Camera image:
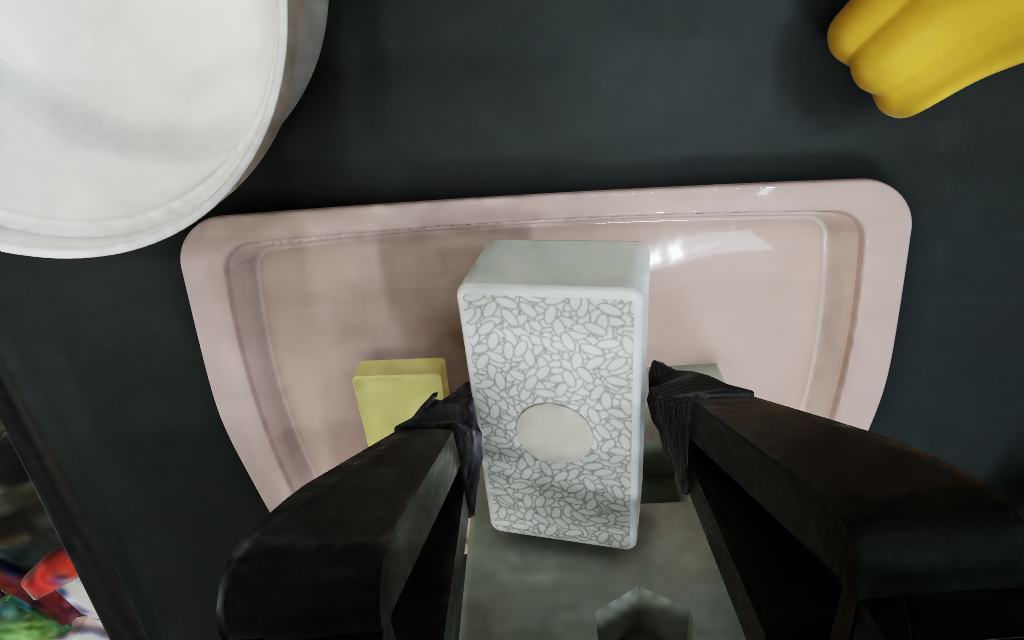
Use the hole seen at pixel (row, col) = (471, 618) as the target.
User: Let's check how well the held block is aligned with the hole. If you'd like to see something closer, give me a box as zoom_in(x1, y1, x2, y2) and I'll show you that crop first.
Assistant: zoom_in(240, 90, 790, 640)
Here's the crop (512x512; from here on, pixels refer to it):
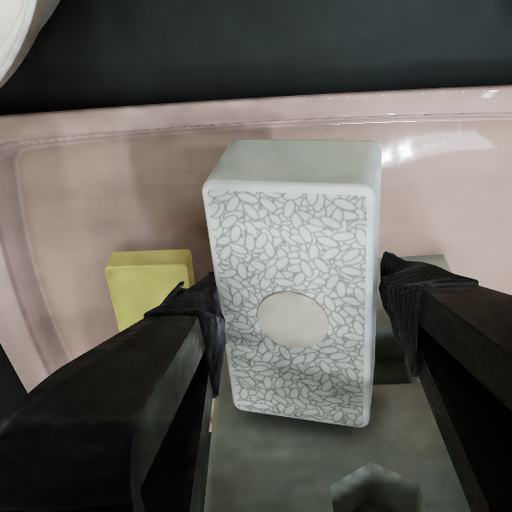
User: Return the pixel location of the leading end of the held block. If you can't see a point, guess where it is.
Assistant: [306, 388]
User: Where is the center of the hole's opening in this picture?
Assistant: [351, 355]
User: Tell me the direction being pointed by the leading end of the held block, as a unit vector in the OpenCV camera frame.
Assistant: [0.09, 0.85, 0.51]
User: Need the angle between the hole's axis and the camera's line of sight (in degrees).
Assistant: 45°
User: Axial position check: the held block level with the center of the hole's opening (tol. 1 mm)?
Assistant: No
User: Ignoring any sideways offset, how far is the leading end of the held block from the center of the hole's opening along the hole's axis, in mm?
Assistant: 2.9 mm
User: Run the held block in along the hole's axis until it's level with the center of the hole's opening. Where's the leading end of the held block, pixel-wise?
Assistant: [307, 395]
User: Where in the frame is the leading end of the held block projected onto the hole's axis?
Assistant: [351, 348]
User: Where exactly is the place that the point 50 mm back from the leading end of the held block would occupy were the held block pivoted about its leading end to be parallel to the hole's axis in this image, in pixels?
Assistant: [297, 239]
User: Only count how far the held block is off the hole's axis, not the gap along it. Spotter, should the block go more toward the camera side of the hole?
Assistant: No
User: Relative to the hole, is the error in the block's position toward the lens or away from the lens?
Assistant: Toward the lens
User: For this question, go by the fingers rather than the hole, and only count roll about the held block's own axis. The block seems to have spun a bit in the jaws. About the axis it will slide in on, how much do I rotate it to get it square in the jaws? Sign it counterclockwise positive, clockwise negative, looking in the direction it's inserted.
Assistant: 15°
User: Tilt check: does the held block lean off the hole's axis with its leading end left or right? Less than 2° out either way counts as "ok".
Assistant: ok
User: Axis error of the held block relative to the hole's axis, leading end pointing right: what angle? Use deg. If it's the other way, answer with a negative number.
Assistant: 0
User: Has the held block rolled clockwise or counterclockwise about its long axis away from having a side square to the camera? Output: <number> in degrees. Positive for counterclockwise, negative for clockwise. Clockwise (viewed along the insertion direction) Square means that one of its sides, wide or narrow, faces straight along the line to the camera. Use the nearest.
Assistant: -12
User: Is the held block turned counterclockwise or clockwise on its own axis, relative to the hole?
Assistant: Clockwise
